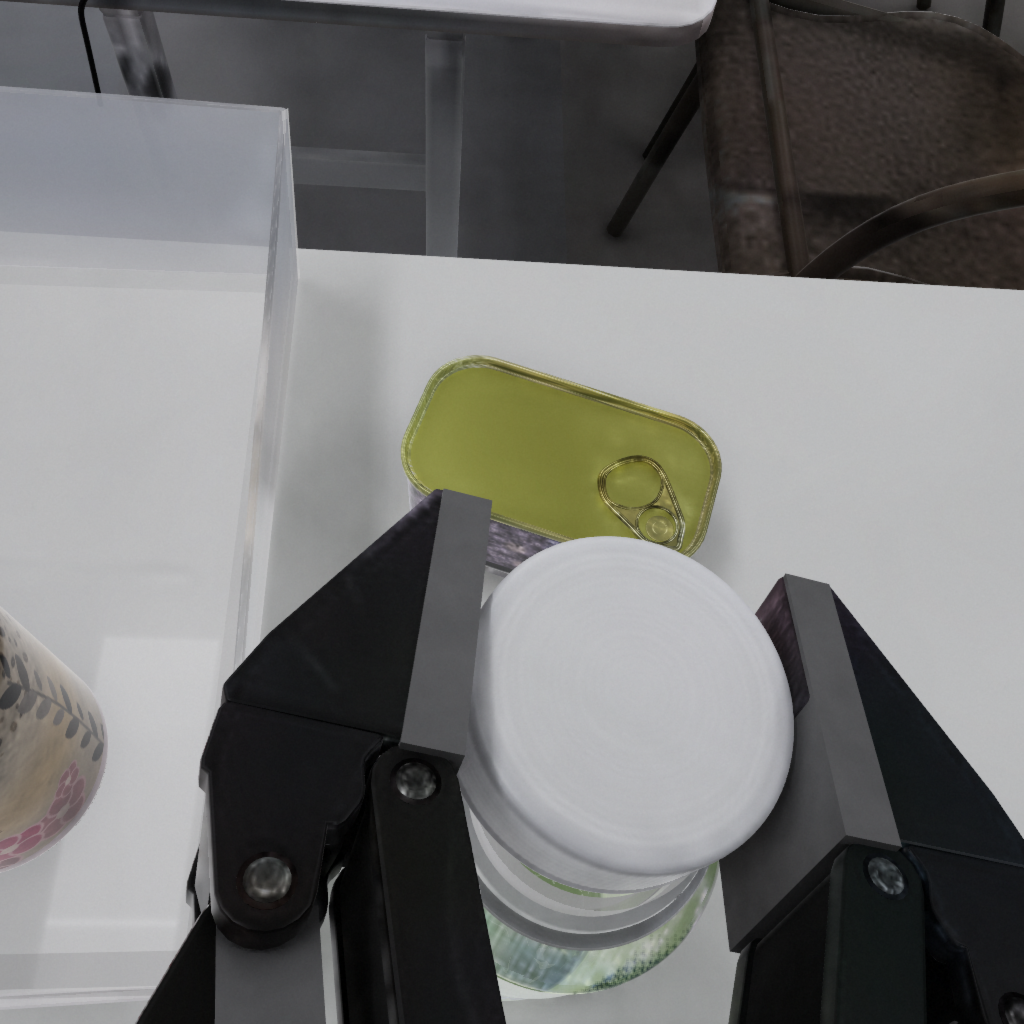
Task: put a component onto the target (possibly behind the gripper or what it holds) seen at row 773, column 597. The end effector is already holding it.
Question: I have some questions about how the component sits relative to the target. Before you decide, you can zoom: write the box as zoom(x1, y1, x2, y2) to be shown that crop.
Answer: zoom(320, 434, 910, 1024)
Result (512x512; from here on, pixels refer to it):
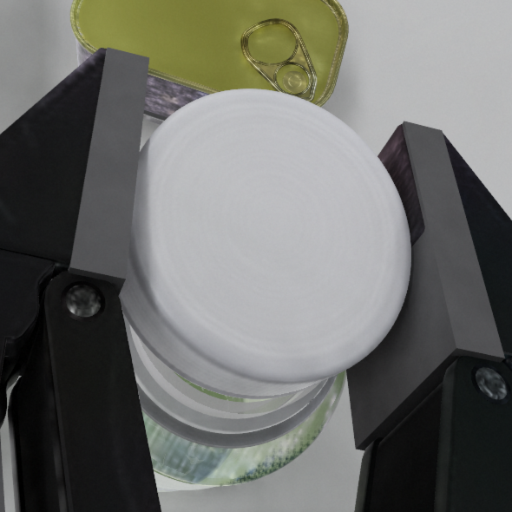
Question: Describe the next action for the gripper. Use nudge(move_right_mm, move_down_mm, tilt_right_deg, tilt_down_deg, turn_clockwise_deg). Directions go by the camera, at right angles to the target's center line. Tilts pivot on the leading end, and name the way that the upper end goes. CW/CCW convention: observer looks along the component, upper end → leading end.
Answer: nudge(2.3, 2.5, -9, 2, 0)
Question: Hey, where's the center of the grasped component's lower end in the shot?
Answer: [245, 247]
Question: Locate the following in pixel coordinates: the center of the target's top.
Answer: [240, 294]
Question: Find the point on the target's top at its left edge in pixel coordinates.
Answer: [129, 292]
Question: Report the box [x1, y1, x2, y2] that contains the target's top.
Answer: [130, 189, 350, 414]
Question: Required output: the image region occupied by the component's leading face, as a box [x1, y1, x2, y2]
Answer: [105, 118, 376, 398]
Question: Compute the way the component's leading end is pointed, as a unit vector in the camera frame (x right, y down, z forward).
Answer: [-0.24, 0.47, 0.85]
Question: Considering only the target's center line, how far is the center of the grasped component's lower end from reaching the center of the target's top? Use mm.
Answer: Can't tell exactly when looking along the axis: about 11 to 25 mm. A side view would settle it.
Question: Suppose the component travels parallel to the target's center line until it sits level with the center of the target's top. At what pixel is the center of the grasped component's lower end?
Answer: [225, 278]
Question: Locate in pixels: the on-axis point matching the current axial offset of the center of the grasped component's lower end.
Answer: [262, 266]
